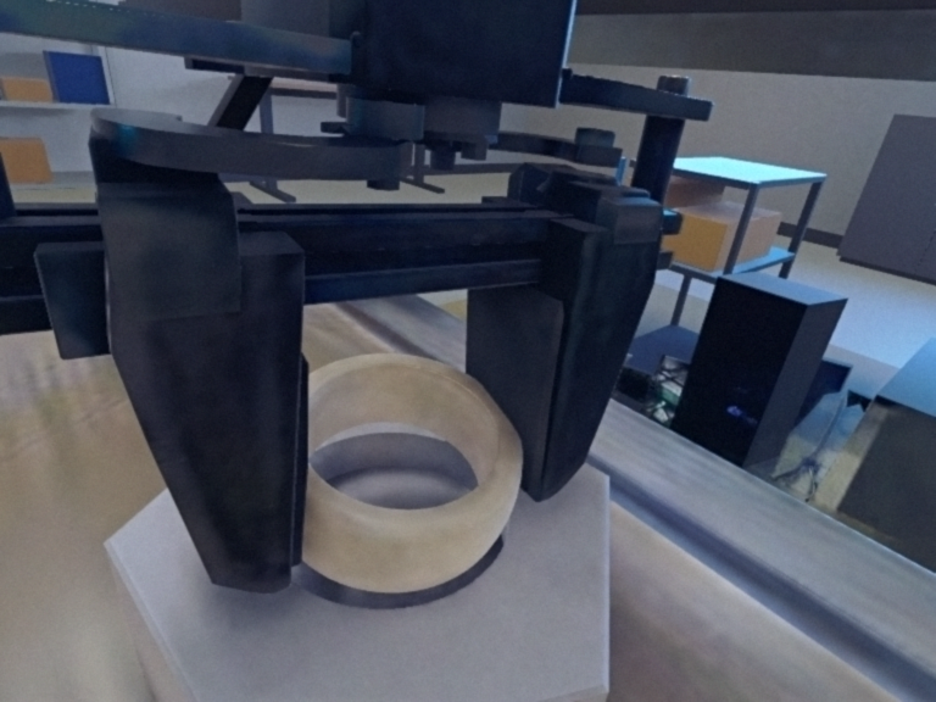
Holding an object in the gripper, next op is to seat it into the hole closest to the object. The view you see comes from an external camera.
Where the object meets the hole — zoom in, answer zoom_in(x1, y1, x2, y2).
zoom_in(130, 240, 550, 660)
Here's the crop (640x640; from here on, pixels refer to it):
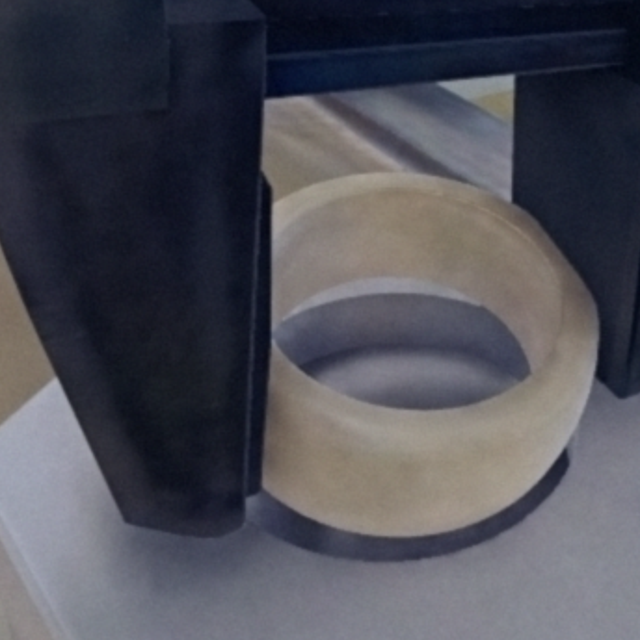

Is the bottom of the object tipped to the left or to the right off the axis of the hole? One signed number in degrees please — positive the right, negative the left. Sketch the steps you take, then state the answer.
Bottom at [399, 375]
10 mm back along its center line: [409, 317]
If it were straight, that would be at [401, 306]
The difference has a component of 7.8 px to the right
At about 9.03 px/mm, that's 7.8 / 9.03 = 0.9 mm
Its top leans asin(0.9 / 10) = 5° that way, so its bottom points to the left
Final answer: -5

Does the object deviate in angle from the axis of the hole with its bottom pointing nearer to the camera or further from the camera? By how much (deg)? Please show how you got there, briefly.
Bottom at [399, 375]
10 mm back along its center line: [409, 317]
If it were straight, that would be at [401, 306]
The difference has a component of 9.2 px nearer to the camera
At about 5.48 px/mm, that's 9.2 / 5.48 = 1.7 mm
Its top leans asin(1.7 / 10) = 10° that way, so its bottom points further from the camera
Final answer: 10° further

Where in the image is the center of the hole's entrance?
[397, 400]

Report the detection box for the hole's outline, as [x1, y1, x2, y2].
[203, 293, 578, 561]

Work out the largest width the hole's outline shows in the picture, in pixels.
376

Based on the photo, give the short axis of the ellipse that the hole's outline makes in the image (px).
268

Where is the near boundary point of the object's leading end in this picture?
[390, 543]

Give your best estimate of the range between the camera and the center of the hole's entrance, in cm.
10.2 cm

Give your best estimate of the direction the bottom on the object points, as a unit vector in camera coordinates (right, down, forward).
[-0.19, 0.79, 0.58]

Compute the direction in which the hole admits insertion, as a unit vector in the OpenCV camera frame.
[-0.09, 0.89, 0.45]

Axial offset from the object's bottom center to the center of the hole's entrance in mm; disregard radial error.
3.9 mm

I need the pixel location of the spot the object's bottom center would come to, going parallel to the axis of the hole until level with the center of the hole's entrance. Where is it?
[398, 400]

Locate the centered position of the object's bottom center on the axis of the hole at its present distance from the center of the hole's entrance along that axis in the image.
[398, 375]

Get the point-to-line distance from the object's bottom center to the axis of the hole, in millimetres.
0.1

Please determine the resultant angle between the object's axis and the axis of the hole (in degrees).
11
